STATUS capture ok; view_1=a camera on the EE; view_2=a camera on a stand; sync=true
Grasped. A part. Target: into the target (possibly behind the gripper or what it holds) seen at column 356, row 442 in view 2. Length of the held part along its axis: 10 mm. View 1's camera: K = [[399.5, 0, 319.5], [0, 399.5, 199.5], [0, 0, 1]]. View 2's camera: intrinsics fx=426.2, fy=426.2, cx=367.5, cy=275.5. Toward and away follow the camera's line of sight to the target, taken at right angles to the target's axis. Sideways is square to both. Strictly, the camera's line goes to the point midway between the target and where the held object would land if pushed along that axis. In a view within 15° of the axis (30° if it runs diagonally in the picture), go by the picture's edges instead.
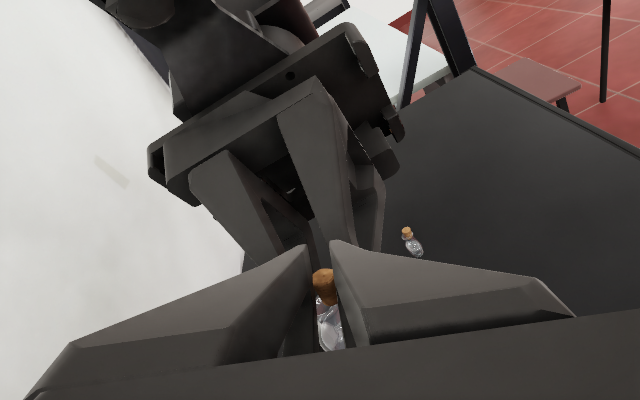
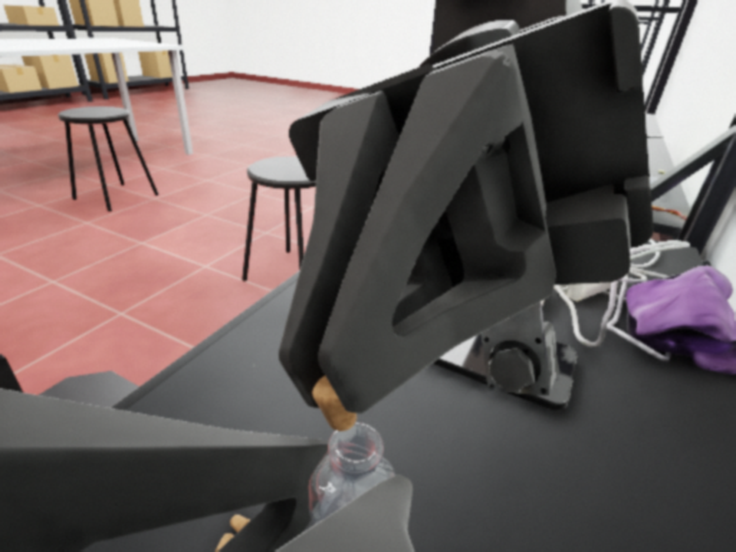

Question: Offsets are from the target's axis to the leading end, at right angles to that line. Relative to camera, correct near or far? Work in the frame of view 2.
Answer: Near
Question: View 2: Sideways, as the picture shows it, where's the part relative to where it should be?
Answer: Too far left
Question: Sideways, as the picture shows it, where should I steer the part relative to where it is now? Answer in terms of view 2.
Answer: Further right
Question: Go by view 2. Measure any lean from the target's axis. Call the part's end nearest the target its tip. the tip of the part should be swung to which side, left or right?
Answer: left
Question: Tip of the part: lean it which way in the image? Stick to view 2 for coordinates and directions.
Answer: Left
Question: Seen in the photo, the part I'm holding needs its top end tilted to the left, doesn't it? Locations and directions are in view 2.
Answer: No
